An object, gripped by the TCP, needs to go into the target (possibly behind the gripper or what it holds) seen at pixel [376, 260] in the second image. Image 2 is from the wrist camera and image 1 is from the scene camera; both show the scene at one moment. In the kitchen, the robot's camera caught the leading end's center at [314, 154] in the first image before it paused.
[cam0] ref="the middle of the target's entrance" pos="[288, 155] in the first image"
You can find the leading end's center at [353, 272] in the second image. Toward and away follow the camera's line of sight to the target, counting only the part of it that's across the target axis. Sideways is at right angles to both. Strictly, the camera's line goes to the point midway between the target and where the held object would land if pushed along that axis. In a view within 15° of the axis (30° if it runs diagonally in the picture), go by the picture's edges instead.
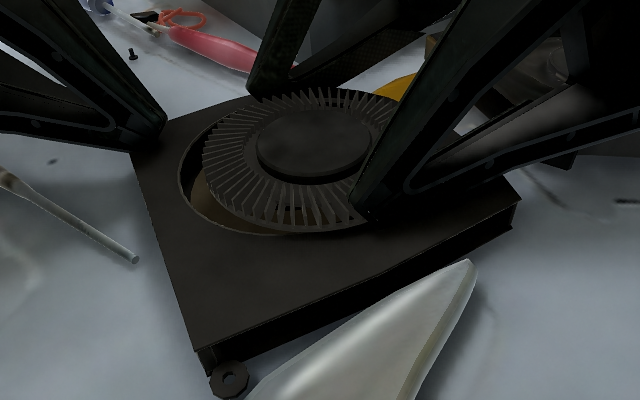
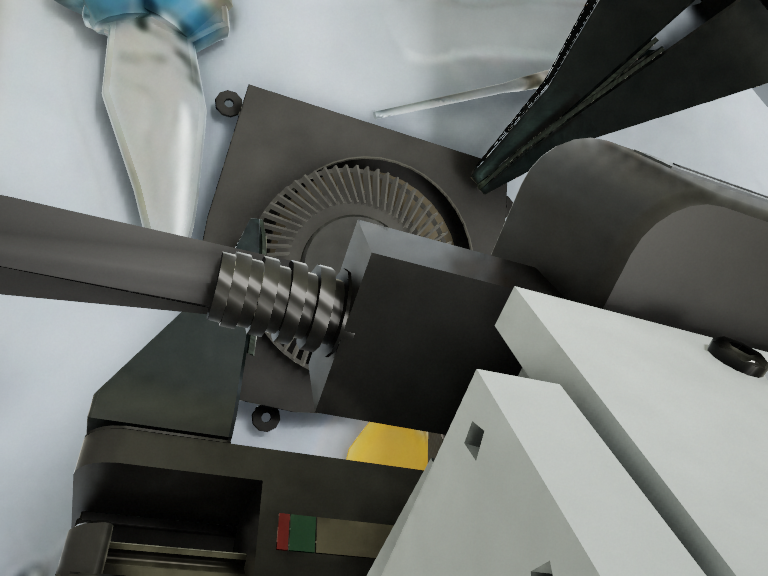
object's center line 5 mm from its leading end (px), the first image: [313, 139]
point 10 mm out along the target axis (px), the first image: [284, 125]
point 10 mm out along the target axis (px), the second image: [386, 255]
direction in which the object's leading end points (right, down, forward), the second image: [-0.31, 0.09, 0.95]
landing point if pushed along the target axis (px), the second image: [351, 273]
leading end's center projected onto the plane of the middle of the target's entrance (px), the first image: [315, 161]
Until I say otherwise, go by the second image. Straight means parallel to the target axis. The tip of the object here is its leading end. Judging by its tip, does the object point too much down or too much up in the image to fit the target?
up
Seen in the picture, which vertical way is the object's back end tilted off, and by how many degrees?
Down, 2°
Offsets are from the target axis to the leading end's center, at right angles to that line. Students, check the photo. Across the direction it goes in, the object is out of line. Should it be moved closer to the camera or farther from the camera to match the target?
Farther
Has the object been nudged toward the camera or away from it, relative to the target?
Toward it
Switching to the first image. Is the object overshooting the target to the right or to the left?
right
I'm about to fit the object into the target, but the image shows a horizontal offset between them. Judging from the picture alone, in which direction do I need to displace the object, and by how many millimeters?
Left, 7.3 mm.
